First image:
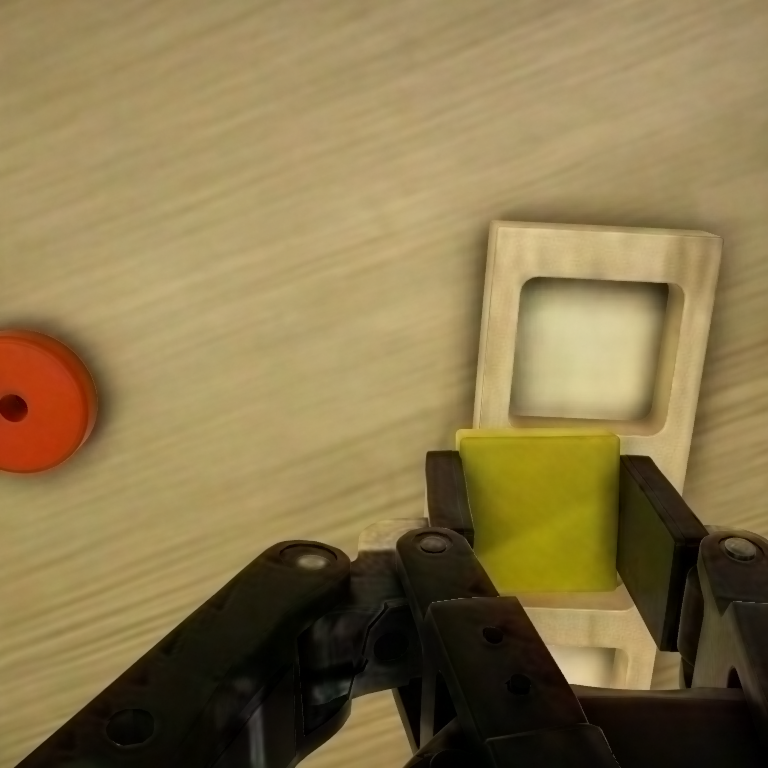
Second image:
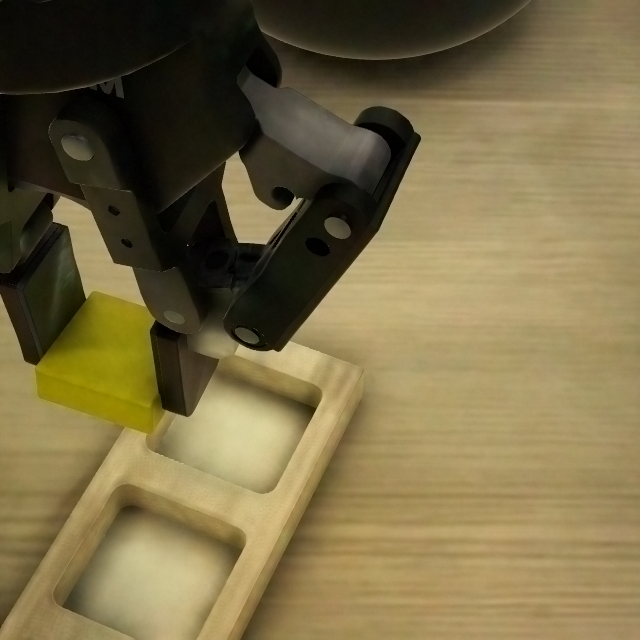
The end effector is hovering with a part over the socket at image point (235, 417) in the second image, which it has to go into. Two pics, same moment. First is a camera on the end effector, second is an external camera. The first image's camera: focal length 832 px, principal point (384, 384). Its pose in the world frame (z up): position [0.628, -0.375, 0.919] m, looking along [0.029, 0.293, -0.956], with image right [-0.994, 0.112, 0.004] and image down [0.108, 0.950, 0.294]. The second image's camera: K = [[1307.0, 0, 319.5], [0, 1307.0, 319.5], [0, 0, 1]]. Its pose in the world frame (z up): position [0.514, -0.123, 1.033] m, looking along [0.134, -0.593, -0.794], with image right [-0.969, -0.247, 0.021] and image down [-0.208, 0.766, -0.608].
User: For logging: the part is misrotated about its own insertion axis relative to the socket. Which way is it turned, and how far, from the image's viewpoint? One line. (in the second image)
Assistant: counterclockwise 3 degrees

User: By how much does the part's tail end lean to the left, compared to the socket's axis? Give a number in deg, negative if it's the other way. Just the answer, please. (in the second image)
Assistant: -5

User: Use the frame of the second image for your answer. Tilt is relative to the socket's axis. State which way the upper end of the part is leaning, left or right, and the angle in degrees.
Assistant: Right, 5 degrees

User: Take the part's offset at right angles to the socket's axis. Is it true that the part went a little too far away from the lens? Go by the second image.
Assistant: No

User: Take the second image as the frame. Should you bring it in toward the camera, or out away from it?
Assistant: Out away from it

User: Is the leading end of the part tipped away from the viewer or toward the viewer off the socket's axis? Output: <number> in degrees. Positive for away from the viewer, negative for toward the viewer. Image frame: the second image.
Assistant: -9

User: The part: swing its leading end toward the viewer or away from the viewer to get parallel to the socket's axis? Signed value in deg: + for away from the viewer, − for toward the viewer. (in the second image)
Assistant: 9
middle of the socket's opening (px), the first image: (594, 359)
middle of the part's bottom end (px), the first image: (530, 502)
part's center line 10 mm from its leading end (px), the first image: (539, 515)
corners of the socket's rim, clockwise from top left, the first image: (521, 276), (687, 284), (663, 437), (506, 430)
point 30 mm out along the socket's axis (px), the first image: (629, 396)
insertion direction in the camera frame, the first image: [0.00, -0.29, 0.96]
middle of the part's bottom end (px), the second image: (121, 375)
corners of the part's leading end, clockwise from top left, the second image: (94, 318), (203, 353), (151, 437), (35, 398)
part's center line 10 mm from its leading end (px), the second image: (120, 347)
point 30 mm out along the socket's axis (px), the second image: (231, 355)
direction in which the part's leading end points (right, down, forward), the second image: [-0.09, 0.73, 0.68]
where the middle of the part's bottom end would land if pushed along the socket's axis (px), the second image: (135, 452)
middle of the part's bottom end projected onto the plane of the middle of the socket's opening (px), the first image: (504, 438)
